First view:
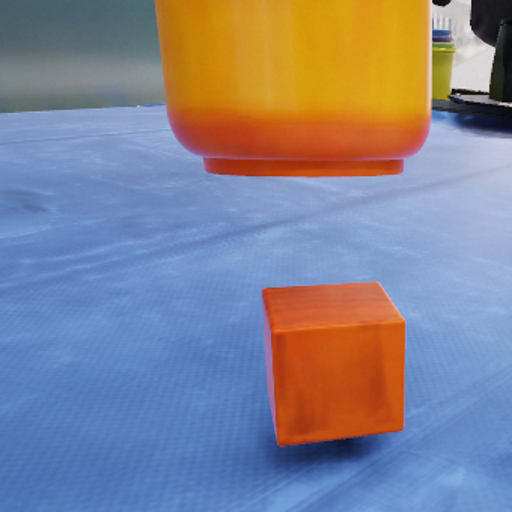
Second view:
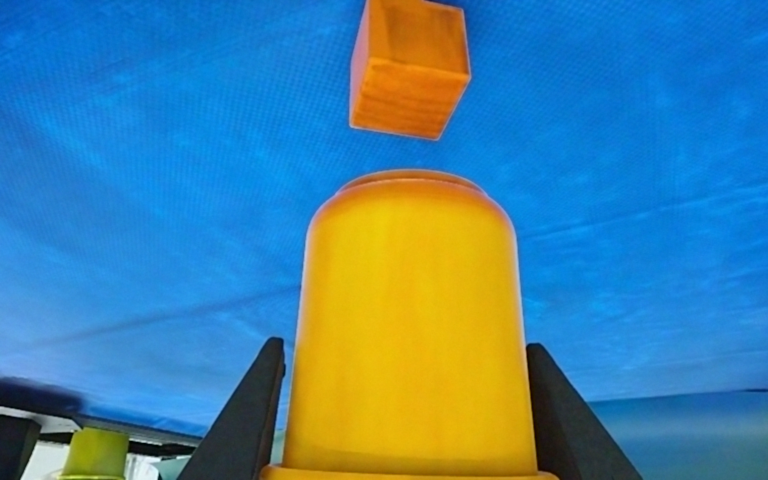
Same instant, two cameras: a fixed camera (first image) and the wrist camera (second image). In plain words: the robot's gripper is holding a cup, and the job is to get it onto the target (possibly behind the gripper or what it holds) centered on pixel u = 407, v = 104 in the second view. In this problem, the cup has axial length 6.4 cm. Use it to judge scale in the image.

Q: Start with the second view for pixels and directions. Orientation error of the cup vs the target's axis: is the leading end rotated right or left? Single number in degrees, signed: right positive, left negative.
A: 2.6
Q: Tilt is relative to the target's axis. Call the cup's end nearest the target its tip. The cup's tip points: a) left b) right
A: b
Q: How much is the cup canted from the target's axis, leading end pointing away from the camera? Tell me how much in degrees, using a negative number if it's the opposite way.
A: -7.2
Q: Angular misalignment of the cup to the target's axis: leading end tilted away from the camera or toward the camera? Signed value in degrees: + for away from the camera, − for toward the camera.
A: -7.2
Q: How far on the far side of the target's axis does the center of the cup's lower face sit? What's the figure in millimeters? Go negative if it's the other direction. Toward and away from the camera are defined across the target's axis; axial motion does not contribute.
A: 9
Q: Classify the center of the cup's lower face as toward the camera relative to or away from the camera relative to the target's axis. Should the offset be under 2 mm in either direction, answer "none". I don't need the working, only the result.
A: away
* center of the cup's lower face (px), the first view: (307, 172)
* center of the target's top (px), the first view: (330, 302)
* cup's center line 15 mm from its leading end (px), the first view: (303, 93)
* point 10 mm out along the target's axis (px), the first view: (329, 254)
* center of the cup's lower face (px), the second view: (410, 205)
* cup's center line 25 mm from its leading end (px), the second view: (409, 304)
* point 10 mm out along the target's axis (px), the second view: (408, 135)
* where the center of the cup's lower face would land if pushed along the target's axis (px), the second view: (407, 127)
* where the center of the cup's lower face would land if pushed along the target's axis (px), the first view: (311, 289)
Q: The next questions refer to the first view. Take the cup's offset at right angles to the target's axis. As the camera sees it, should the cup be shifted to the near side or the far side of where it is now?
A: the near side
